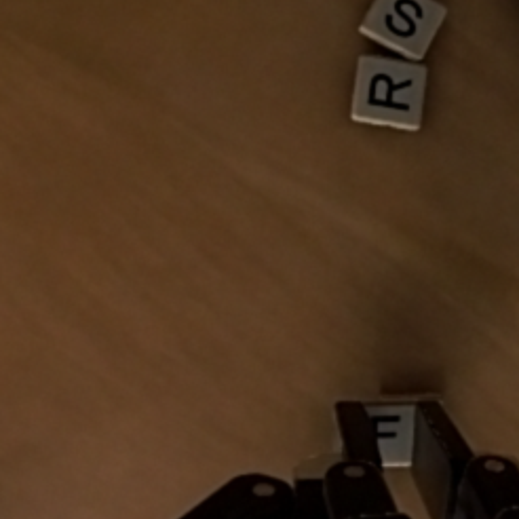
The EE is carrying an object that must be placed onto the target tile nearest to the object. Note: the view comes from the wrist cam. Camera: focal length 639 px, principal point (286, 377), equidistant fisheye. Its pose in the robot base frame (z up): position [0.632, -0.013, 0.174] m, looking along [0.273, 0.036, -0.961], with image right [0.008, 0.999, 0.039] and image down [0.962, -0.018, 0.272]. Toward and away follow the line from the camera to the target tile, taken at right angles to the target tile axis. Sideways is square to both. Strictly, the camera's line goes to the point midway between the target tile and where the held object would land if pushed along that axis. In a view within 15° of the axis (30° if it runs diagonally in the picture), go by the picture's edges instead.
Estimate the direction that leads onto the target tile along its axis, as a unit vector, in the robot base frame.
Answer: [0.00, 0.00, -1.00]
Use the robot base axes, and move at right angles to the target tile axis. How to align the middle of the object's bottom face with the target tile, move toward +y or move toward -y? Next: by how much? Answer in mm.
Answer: +y, 10 mm
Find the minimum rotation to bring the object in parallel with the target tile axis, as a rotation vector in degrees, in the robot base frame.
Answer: [0, 0, 0]
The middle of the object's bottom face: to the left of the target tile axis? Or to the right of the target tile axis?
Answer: left
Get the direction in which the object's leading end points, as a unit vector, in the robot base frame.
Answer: [-0.01, 0.00, -1.00]
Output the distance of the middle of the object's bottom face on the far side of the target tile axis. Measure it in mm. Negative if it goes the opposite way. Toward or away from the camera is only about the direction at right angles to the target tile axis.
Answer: -7
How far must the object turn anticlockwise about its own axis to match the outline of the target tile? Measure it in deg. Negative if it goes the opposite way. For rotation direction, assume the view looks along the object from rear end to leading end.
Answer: +1
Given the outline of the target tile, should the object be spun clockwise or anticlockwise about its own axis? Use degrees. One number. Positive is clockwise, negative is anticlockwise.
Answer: -1
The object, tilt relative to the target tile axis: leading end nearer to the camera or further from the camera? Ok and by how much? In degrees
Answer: 0°
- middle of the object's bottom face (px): (382, 430)
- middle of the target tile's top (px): (411, 428)
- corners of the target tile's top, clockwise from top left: (380, 397), (444, 396), (440, 457), (378, 459)
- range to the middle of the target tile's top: 18.6 cm
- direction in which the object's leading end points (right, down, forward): [-0.04, -0.28, 0.96]
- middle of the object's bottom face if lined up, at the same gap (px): (416, 437)
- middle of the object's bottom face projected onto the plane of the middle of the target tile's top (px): (378, 421)
